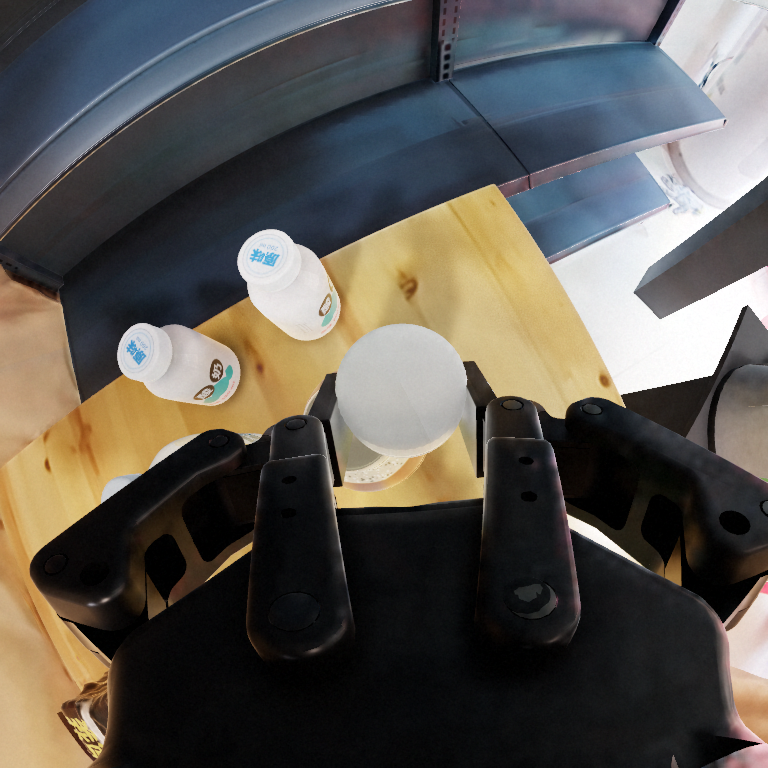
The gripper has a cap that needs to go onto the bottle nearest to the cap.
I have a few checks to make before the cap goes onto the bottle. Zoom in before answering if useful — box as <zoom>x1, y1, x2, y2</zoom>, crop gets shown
<zoom>240, 190, 580, 530</zoom>
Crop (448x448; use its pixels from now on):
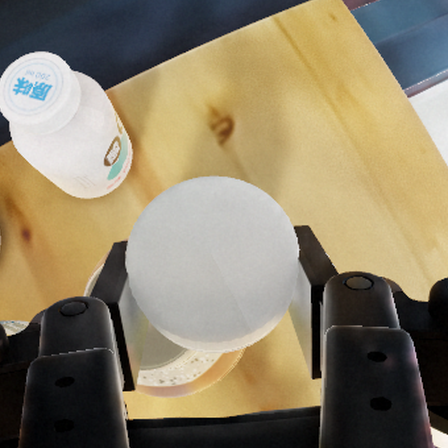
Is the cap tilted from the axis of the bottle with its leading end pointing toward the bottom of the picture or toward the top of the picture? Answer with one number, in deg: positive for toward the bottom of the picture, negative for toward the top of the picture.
11
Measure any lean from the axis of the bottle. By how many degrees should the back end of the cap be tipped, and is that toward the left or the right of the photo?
2°, toward the right.
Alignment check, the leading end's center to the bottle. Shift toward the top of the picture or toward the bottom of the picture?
Down
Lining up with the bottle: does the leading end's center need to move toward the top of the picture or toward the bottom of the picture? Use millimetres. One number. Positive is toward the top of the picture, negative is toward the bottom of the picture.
-8.9
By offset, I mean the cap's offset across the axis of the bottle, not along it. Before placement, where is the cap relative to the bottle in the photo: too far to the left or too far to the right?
It's too far to the right.
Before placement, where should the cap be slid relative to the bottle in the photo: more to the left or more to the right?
It should be slid more to the left.
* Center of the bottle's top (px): (142,310)
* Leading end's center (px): (215,273)
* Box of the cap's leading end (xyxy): [137, 200, 295, 353]
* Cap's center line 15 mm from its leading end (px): (211,254)
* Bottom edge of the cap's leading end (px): (214,353)
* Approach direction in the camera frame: [0.06, 0.12, 0.99]
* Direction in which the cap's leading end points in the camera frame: [0.10, 0.31, 0.94]
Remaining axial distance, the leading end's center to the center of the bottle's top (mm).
Hard to tell from nearly end-on: roughly 2 to 16 mm. A side view would help.
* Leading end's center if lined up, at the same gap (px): (139,310)
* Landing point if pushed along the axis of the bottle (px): (215,275)
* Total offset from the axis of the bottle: 20.7 mm
